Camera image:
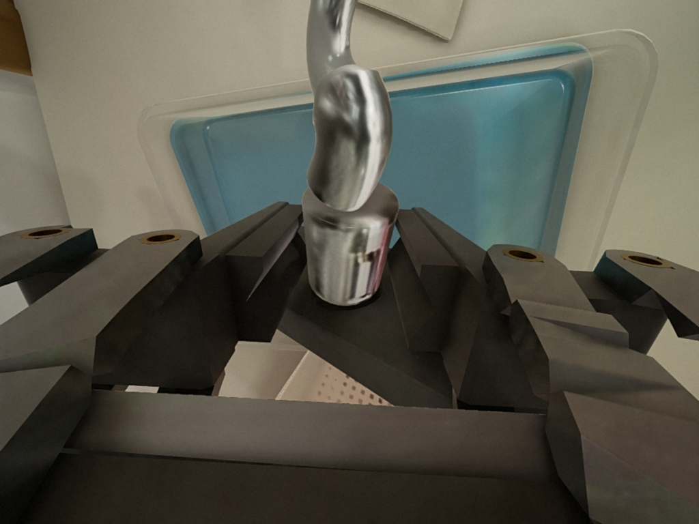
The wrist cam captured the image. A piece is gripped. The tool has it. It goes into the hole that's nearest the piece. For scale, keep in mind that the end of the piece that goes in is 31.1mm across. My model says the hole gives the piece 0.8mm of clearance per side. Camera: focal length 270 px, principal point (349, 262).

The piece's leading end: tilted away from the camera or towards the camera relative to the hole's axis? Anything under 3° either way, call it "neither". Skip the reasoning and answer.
away
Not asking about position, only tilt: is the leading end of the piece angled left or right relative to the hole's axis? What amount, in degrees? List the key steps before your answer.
Leading end at (344, 277)
50 mm back along its center line: (353, 169)
If it were straight, that would be at (334, 154)
The difference has a component of 16.7 px right
At about 3.04 px/mm, that's 16.7 / 3.04 = 5.5 mm
Its back end leans asin(5.5 / 50) = 6° that way, so its leading end points left
So: 6° left
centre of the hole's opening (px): (346, 288)
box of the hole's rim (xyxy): [309, 270, 383, 310]
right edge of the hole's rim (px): (382, 285)
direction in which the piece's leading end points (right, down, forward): [-0.07, 0.69, 0.72]
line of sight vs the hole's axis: 58°
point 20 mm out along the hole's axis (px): (342, 247)
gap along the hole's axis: 5.8 mm
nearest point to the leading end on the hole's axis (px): (345, 276)
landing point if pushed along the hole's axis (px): (345, 288)
